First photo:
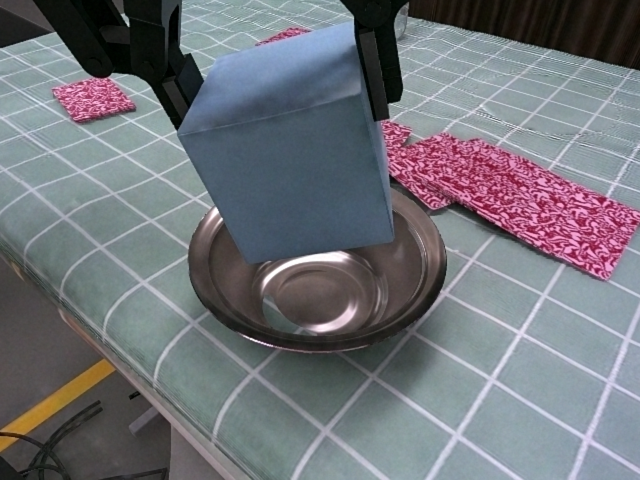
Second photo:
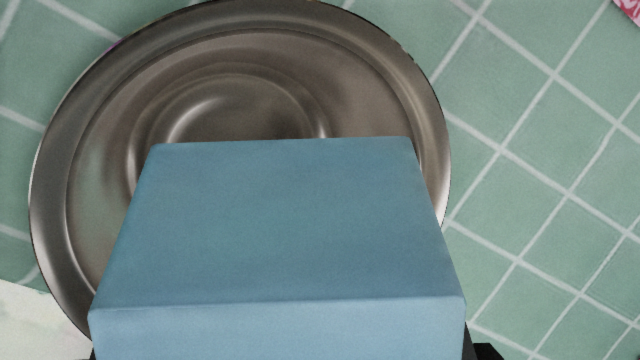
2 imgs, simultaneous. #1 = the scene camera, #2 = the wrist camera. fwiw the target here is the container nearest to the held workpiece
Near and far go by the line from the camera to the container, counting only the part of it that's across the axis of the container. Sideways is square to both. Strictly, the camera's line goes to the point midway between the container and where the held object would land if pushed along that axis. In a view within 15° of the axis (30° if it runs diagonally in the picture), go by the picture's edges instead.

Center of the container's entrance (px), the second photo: (258,212)
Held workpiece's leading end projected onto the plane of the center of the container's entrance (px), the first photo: (320,242)
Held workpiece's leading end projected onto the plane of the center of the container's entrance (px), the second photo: (263,209)
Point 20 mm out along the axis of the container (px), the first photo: (317,214)
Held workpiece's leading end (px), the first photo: (321,203)
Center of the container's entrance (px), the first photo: (317,243)
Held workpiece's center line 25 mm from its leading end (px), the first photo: (306,161)
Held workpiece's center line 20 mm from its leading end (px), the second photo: (285,294)
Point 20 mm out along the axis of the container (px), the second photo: (274,243)
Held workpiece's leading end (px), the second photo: (285,251)
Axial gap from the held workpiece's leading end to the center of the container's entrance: 26 mm
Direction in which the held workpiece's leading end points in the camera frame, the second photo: [-0.04, -0.47, 0.88]
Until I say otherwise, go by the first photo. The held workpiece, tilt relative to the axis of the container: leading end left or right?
Right
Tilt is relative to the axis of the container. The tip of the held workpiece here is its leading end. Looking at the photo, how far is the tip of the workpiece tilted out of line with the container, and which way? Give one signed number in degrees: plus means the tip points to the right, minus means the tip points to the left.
16°
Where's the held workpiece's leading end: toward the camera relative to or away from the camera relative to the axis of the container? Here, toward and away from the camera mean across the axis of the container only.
Away
